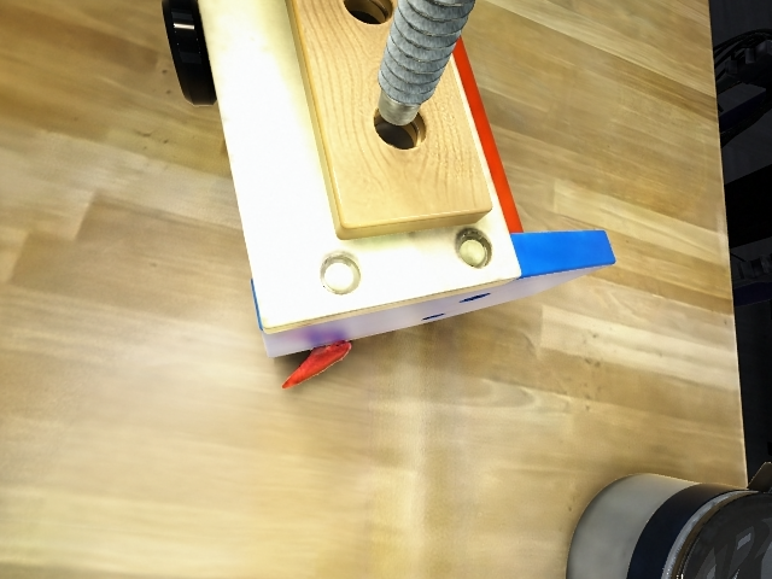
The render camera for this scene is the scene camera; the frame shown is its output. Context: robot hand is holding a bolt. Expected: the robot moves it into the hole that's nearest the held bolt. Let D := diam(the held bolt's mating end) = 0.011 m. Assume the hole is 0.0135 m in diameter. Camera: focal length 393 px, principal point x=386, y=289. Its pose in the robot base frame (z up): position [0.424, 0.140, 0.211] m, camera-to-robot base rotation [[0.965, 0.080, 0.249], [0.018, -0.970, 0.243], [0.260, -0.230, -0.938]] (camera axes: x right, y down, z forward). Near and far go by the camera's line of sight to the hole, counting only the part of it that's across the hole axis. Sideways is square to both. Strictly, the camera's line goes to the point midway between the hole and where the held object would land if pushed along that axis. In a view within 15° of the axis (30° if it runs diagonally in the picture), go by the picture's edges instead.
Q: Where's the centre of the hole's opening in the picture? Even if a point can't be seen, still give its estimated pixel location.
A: x=400, y=124
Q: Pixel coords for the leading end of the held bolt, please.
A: x=396, y=110
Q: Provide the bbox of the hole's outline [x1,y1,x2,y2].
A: [373, 100, 425, 149]
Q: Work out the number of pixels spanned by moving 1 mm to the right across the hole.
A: 4.1
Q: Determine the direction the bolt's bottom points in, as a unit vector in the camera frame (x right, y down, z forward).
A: [-0.23, 0.28, 0.93]
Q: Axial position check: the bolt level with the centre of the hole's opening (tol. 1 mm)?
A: no
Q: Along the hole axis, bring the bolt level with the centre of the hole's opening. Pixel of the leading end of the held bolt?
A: x=381, y=144
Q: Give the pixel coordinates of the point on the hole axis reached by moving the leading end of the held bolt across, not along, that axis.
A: x=417, y=88
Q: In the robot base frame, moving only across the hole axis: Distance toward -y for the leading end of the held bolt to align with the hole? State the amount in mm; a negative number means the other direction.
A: -6
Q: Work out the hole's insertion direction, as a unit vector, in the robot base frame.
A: [0.00, 0.00, -1.00]
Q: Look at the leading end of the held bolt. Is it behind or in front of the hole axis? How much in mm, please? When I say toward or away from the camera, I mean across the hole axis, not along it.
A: in front, 8 mm
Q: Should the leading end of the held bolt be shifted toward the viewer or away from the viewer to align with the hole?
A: away
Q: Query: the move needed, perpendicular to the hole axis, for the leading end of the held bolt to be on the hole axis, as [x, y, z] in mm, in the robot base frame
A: [4.7, 6.5, 0.0]
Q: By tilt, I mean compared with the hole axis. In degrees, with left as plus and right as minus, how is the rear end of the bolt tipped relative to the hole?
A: +3°
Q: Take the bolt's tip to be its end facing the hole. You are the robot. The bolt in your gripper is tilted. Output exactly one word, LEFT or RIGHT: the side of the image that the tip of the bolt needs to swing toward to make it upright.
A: LEFT
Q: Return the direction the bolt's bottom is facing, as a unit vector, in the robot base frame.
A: [0.03, -0.05, -1.00]
